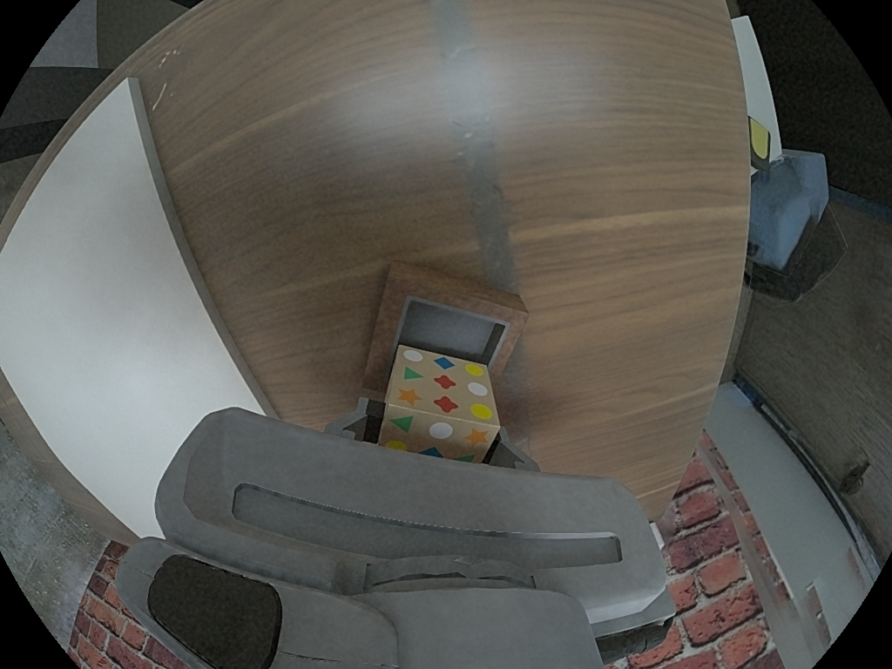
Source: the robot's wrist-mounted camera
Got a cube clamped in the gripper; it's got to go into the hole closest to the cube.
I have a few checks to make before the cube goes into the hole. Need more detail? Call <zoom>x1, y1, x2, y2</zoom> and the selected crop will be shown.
<zoom>300, 220, 560, 480</zoom>
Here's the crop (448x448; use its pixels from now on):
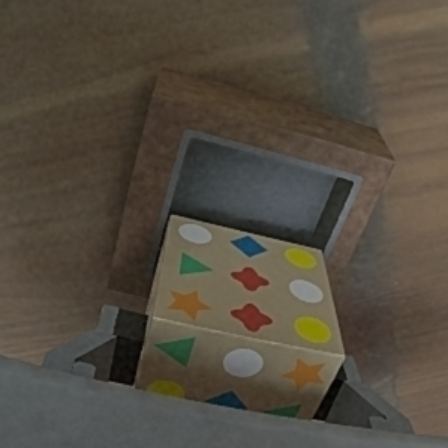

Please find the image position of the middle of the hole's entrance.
[248, 230]

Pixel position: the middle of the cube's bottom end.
[227, 292]

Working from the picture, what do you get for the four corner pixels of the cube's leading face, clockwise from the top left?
[170, 212], [322, 249], [275, 358], [141, 330]

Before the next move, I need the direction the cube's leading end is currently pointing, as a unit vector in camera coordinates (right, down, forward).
[-0.03, -0.47, 0.88]

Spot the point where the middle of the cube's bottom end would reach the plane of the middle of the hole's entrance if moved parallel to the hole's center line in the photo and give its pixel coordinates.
[227, 289]

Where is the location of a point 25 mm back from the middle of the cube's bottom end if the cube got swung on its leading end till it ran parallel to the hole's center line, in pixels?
[227, 339]

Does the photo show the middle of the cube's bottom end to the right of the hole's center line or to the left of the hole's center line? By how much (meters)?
0.0083 m left

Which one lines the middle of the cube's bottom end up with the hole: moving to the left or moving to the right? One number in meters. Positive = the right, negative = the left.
0.0083

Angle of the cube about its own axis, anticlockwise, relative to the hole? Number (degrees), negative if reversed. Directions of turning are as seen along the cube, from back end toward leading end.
1

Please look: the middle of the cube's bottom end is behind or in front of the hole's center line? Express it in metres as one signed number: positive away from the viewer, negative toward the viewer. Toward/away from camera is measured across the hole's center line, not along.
0.0252

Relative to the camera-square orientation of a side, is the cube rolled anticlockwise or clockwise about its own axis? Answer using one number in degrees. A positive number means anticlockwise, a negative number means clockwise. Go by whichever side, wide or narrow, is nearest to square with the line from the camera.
-15
